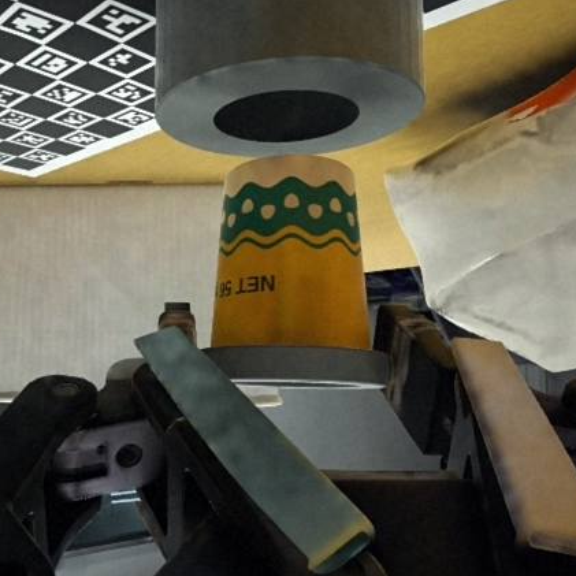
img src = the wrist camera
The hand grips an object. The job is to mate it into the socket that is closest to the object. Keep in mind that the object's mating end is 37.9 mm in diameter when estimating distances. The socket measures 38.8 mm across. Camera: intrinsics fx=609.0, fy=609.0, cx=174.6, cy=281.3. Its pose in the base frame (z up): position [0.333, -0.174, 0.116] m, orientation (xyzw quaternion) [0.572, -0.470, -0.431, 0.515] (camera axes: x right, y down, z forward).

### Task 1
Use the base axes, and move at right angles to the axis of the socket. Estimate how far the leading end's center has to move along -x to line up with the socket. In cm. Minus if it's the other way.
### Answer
-0.53

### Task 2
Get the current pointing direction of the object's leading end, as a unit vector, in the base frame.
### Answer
[-0.10, -0.04, -0.99]

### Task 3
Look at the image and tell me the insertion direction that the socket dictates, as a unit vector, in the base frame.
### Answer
[0.00, 0.00, -1.00]

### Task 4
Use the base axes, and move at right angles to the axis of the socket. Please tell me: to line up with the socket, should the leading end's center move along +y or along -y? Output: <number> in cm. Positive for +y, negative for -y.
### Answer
0.29

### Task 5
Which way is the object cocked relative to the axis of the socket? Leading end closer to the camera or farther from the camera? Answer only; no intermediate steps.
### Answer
farther

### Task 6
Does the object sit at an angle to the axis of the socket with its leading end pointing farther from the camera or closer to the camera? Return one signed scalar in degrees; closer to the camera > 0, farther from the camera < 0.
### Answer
-6.1

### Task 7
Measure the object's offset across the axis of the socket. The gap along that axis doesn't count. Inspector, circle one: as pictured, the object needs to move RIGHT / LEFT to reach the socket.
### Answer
Left

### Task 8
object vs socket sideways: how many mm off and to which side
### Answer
0.8 mm, right

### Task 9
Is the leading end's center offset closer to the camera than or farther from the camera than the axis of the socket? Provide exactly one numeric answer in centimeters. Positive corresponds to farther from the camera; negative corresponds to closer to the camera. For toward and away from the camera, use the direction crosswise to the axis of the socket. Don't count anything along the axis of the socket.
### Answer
0.60

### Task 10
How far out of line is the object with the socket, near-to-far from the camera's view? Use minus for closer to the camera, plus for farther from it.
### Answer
+6.0 mm

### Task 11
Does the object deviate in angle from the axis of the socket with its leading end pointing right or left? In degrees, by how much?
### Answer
0.3° right

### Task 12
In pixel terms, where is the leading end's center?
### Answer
[288, 178]

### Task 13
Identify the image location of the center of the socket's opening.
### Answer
[284, 119]

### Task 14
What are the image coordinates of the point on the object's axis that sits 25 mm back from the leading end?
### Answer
[288, 266]

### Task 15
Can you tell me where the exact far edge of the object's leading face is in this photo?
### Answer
[288, 200]

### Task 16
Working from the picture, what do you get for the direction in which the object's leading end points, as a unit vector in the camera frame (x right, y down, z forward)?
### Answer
[0.03, -0.98, 0.20]

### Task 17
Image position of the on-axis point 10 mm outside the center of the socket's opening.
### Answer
[285, 155]

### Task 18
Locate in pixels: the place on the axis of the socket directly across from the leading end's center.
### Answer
[285, 173]

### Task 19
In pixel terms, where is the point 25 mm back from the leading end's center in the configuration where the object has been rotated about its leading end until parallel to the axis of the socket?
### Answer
[289, 268]

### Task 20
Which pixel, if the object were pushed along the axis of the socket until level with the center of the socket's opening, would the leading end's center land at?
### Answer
[287, 126]

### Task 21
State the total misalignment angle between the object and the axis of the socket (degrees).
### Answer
6.1
